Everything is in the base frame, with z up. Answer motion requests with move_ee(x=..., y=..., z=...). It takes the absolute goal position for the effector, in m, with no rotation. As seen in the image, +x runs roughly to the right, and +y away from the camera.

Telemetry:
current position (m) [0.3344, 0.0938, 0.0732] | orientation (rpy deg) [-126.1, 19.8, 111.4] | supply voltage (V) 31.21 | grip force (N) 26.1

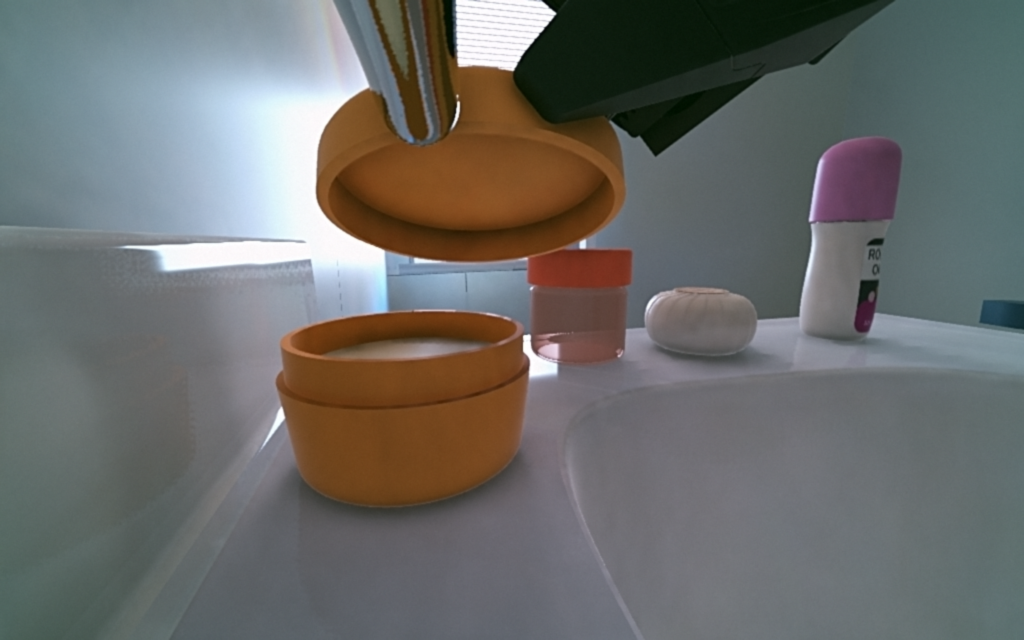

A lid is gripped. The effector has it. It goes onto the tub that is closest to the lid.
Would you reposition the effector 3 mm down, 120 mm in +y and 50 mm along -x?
move_ee(x=0.2844, y=0.2138, z=0.0702)

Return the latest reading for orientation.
[-126.1, 19.8, 111.4]
